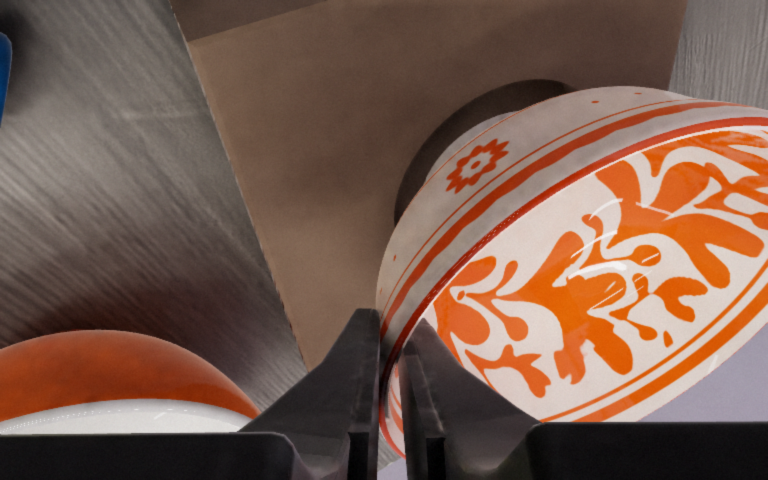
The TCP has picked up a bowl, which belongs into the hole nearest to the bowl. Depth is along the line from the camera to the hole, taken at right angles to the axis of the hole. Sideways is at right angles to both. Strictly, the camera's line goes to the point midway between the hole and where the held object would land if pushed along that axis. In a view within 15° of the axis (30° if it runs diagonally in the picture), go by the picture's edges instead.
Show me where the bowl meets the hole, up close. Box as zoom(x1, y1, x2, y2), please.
zoom(298, 0, 768, 470)
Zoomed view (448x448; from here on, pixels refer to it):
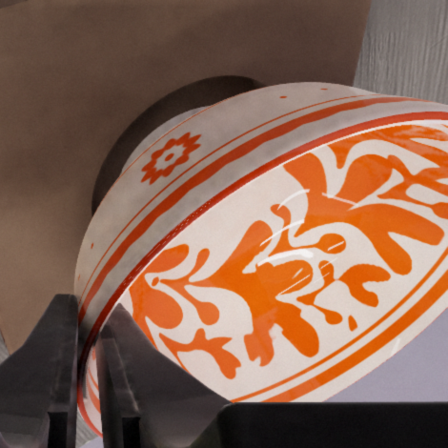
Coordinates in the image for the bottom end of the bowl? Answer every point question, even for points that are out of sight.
(189,175)
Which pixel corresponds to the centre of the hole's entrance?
(193,179)
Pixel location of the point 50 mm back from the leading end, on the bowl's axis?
(279,292)
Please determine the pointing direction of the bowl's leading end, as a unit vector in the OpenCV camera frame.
[-0.33, -0.65, 0.68]
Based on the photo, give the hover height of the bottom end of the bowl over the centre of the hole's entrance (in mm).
3.6 mm
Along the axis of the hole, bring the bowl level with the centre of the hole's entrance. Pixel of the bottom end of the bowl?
(184,169)
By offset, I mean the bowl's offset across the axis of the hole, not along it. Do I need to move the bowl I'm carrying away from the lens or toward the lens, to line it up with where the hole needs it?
I need to move it away from the lens.
